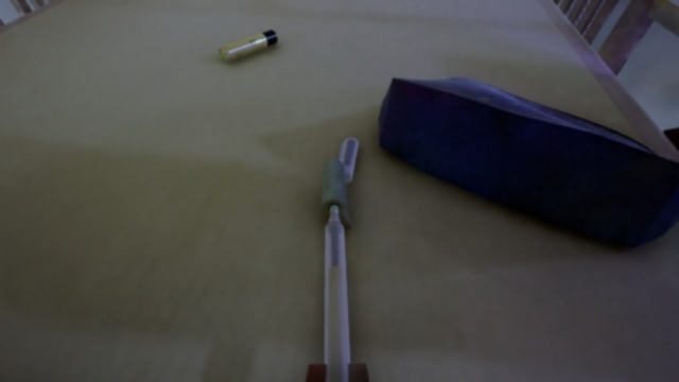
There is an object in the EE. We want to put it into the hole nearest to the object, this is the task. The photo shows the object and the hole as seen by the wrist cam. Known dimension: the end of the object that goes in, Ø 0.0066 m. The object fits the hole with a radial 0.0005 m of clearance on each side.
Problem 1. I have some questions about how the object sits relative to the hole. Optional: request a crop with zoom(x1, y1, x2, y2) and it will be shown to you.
zoom(290, 170, 400, 280)
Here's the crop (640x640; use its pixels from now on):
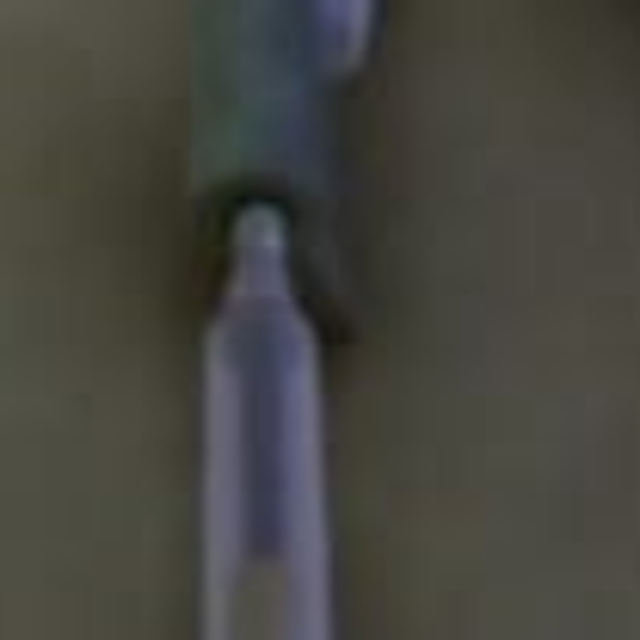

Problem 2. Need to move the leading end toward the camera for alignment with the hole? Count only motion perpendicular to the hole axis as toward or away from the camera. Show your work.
Leading end at (258, 223), hole at (258, 220)
Gap along the axis ≈ 2.1 mm
Pushed straight in, it lands at (258, 207)
Its miss has a component of 12.4 px toward the camera
Scale that way ≈ 6.7 px/mm
Offset = 12.4 / 6.7 = 1.9 mm
Answer: No

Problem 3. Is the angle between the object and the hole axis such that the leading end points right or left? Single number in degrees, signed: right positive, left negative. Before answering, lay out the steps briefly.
Leading end at (258, 223)
30 mm back along its center line: (263, 454)
If it were straight, that would be at (263, 466)
The difference has a component of 0.7 px right
At about 11.05 px/mm, that's 0.7 / 11.05 = 0.1 mm
Its rear end leans asin(0.1 / 30) = 0° that way
Answer: 0

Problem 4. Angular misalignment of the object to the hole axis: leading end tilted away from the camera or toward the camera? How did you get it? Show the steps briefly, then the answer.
If it were straight, the object would be seen about 47° from end-on
It's seen about 44° from end-on
Its rear end leans 47 - 44 = 3° toward the camera, so its leading end points away from the camera
Answer: Away

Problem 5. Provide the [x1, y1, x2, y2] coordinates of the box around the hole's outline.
[221, 195, 295, 244]

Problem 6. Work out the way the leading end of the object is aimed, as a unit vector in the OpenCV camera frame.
[-0.03, -0.66, 0.75]
